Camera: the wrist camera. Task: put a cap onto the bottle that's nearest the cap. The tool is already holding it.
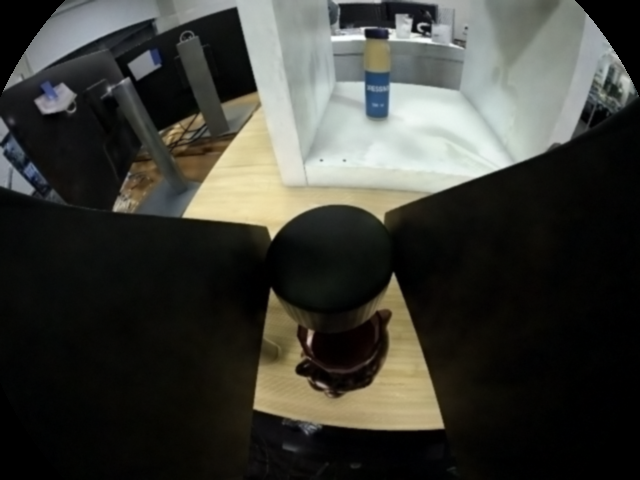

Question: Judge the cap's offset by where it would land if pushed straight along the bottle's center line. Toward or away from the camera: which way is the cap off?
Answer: Away from the camera
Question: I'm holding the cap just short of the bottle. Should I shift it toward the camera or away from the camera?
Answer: I should shift it toward the camera.
